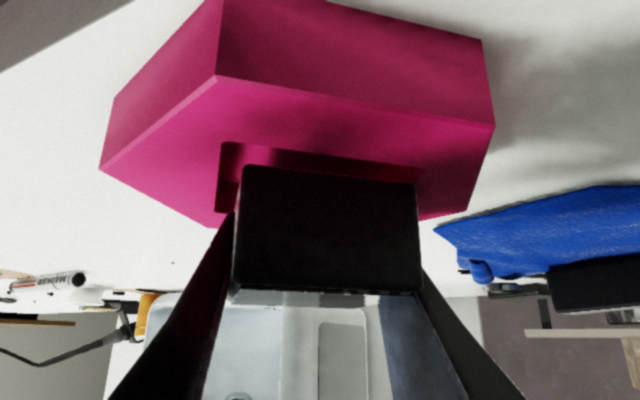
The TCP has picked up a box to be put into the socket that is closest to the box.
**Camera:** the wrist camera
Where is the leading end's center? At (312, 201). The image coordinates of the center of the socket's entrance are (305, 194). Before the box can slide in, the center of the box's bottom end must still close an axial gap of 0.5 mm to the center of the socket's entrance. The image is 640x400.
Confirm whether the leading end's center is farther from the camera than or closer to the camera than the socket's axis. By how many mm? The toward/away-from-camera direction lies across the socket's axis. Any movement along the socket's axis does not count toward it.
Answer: Farther, 6 mm
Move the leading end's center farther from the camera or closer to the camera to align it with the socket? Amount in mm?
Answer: Closer, 6 mm
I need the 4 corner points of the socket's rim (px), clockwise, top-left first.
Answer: (221, 140), (429, 169), (354, 225), (213, 212)
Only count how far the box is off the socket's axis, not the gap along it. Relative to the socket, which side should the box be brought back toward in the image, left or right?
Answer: Left
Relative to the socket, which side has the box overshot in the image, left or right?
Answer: Right
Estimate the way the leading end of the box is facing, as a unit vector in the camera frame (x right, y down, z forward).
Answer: [0.01, -0.94, 0.34]
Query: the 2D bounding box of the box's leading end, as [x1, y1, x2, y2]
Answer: [232, 160, 417, 228]
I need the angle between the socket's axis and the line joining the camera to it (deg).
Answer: 69 degrees
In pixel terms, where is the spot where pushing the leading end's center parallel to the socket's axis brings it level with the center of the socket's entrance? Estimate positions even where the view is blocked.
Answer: (312, 200)
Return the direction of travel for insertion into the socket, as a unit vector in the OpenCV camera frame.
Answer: [0.01, -0.94, 0.34]
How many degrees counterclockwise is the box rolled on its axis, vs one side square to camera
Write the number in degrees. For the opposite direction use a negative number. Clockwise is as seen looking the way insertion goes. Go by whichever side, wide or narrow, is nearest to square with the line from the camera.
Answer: -14
